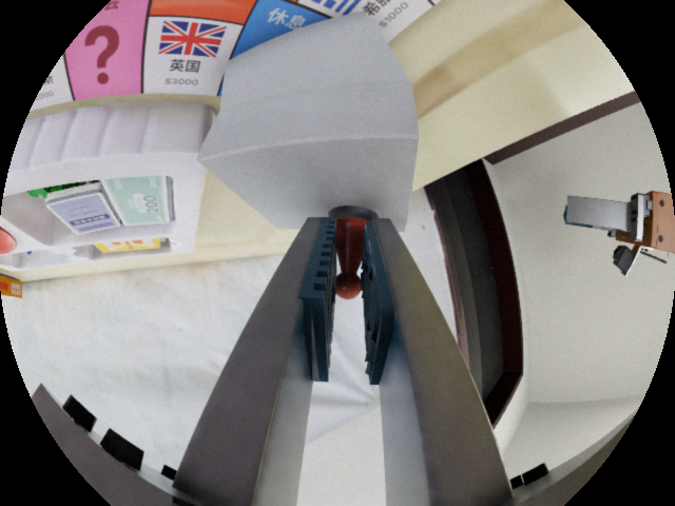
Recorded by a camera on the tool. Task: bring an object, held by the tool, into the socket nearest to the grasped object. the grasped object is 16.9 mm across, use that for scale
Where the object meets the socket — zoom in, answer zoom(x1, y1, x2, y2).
zoom(280, 150, 440, 310)
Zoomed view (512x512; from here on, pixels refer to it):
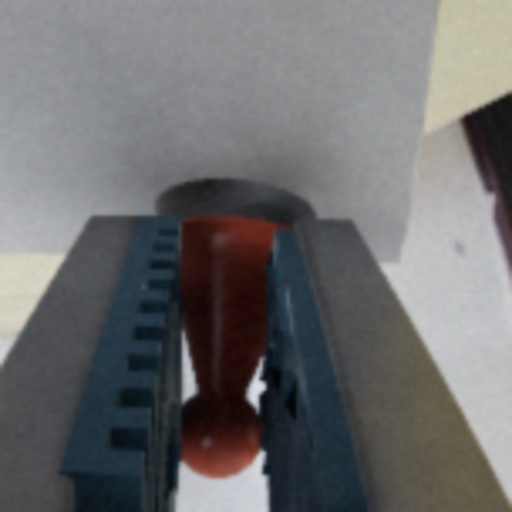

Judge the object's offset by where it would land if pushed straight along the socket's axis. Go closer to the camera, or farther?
Farther.

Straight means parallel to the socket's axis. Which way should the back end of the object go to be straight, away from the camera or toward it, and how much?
Toward the camera, 6 degrees.

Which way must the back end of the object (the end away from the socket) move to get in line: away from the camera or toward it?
Toward it

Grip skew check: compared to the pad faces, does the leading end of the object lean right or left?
Right
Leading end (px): (235, 238)
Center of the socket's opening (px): (235, 214)
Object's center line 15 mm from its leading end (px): (223, 372)
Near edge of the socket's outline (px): (238, 179)
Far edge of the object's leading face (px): (233, 257)
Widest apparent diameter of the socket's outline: 162 px
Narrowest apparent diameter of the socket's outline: 65 px
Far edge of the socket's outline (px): (233, 244)
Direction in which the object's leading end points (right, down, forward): [0.10, -0.98, 0.15]
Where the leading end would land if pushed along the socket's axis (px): (238, 207)
